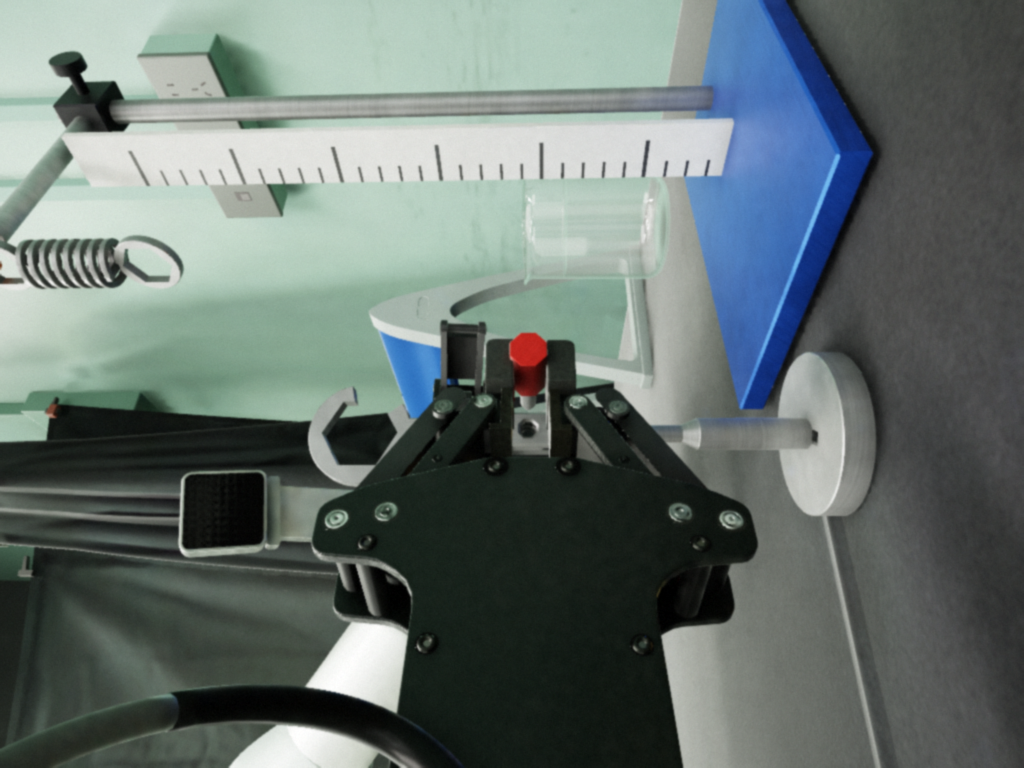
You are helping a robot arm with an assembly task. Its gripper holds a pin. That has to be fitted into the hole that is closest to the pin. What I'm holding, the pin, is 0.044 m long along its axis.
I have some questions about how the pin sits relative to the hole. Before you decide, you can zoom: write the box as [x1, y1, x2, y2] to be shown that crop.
[470, 350, 570, 450]
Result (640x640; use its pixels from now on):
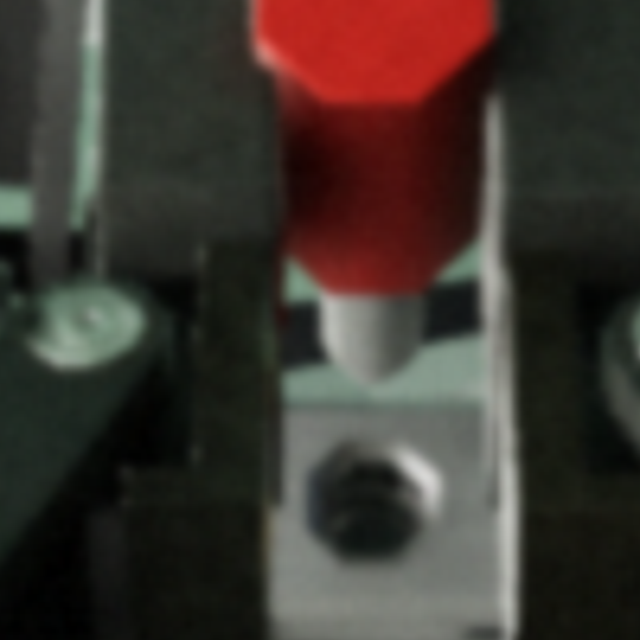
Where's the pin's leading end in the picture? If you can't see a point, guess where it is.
[373, 363]
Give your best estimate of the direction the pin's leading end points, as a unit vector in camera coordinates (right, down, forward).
[0.02, 0.39, 0.92]
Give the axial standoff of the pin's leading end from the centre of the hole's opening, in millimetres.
8.6 mm
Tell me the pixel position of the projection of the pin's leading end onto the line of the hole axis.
[373, 455]
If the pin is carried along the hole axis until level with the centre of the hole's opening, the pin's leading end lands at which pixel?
[371, 413]
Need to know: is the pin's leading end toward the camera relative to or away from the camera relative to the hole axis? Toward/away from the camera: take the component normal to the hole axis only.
Away
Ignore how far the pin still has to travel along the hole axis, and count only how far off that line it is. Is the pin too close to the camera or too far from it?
Too far
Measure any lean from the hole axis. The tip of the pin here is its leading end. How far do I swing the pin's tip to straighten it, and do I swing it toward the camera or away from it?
2°, away from the camera
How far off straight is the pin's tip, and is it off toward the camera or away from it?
2°, toward the camera
